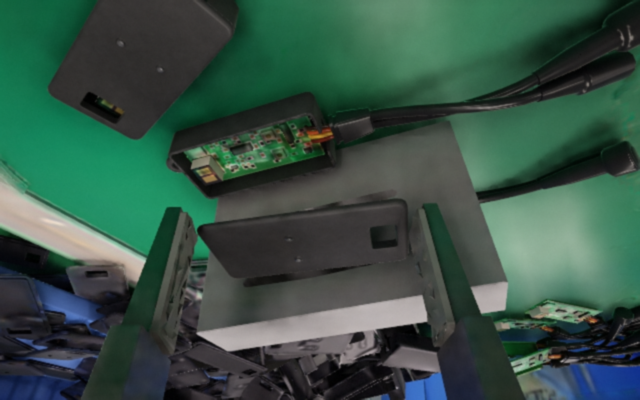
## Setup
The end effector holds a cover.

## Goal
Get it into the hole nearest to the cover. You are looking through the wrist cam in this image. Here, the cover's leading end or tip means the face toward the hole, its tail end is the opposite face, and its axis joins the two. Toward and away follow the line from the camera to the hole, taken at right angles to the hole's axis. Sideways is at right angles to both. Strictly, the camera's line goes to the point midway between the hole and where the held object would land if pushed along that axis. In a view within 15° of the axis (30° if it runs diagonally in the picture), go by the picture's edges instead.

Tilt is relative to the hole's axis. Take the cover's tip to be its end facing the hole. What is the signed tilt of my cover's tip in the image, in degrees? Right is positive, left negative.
-8°

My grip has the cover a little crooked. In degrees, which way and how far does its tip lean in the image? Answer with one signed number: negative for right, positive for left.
8°

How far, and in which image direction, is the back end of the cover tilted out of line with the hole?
8° to the right

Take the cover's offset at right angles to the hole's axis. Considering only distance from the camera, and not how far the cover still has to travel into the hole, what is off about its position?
It is too close to the camera
